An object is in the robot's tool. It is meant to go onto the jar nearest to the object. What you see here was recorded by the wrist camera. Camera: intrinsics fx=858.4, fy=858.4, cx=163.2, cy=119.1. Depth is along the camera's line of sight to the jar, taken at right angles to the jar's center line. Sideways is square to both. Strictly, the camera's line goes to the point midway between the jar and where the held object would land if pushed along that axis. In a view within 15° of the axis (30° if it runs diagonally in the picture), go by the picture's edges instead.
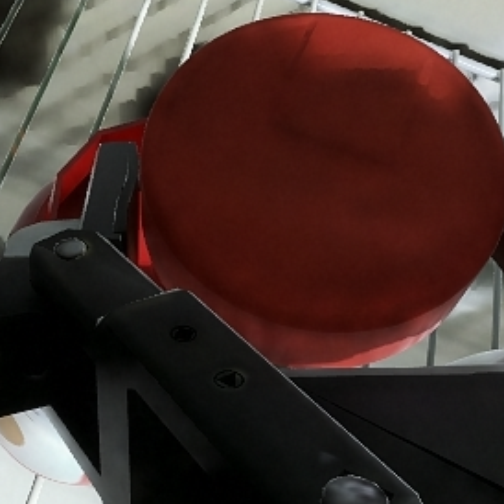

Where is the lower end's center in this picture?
[307, 207]

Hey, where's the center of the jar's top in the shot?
[179, 226]

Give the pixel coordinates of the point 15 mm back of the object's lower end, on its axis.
[317, 170]

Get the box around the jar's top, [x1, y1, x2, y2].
[50, 116, 300, 354]

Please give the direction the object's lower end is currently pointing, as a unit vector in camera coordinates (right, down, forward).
[0.03, 0.52, 0.85]

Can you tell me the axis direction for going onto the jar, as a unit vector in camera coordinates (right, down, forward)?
[-0.25, 0.53, 0.81]

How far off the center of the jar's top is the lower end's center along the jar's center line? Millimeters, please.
27 mm

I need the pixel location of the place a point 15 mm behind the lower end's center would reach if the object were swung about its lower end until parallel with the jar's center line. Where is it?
[340, 170]

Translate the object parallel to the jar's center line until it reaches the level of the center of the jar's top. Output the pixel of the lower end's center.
[259, 262]

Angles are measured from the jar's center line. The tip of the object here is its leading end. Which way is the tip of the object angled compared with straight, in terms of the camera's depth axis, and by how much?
Away from the camera, 11°

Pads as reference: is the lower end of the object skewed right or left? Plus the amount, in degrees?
Right, 1 deg

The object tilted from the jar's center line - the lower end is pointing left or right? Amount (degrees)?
Right, 12 deg

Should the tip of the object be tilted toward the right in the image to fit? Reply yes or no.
no

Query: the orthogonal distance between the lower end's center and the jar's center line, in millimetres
19 mm
